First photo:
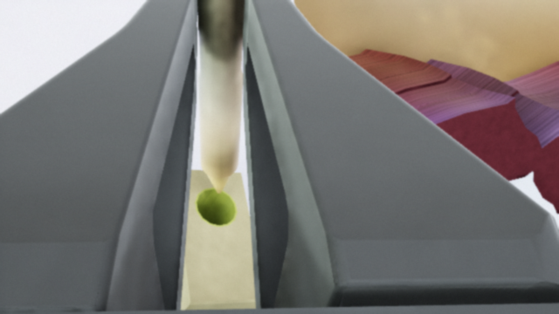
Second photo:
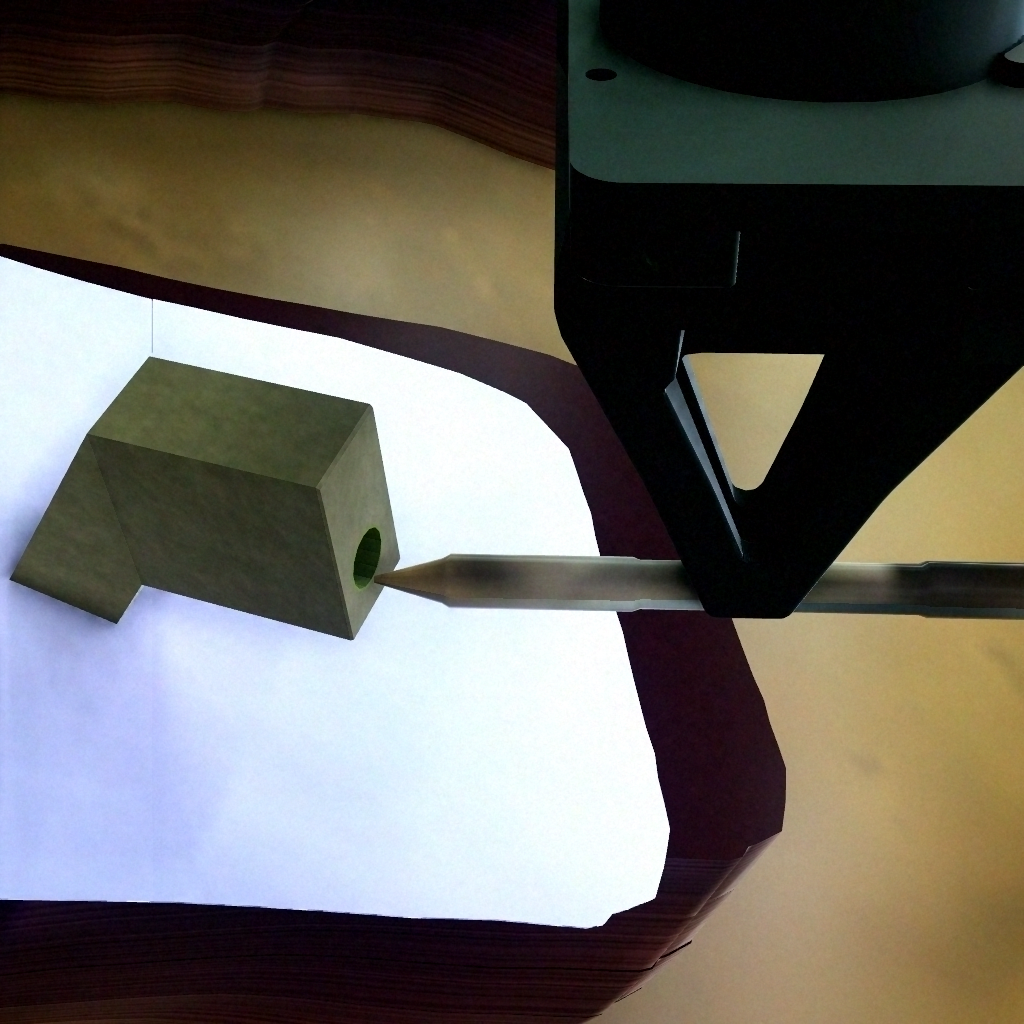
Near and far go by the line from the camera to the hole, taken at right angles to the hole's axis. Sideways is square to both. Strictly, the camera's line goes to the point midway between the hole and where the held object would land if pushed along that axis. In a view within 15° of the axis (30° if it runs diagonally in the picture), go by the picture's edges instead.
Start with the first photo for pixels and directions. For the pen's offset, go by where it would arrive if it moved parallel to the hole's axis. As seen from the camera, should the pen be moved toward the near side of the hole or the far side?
near
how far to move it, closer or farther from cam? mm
closer, 3.8 mm
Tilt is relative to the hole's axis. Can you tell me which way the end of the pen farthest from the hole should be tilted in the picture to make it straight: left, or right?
Right
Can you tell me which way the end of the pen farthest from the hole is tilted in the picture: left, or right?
Left
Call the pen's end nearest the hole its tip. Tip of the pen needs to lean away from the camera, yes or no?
No
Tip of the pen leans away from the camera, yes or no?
Yes
